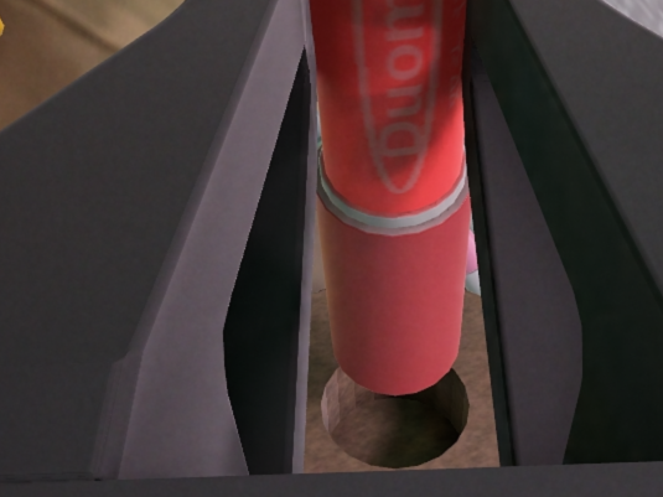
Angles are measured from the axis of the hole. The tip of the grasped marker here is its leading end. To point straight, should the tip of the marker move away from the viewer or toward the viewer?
toward

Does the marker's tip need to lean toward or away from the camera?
It needs to lean toward the camera.
